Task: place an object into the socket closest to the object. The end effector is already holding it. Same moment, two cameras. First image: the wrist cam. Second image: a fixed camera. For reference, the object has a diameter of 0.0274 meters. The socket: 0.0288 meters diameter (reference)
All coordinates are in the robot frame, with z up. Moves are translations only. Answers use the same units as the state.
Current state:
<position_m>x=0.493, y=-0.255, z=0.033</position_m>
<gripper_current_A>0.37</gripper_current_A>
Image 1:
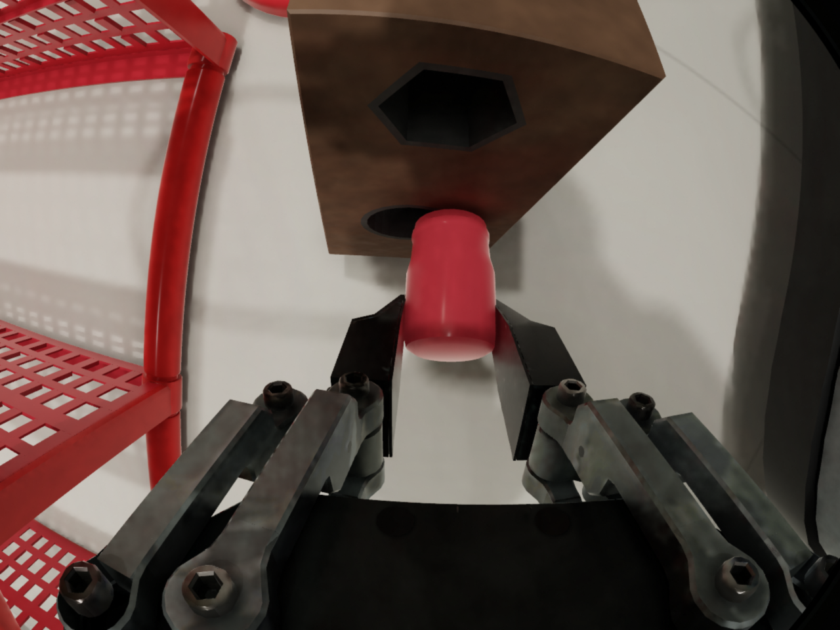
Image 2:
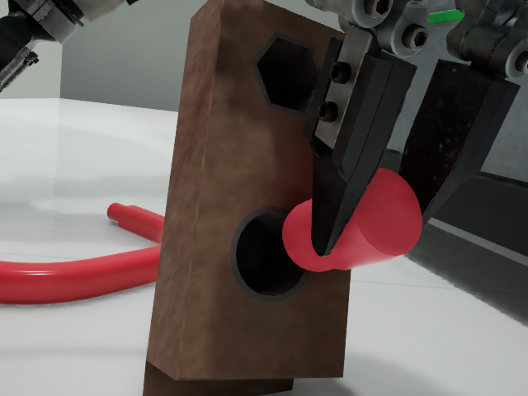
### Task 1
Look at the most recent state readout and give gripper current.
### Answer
0.37 A
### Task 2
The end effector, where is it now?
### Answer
x=0.493, y=-0.255, z=0.033
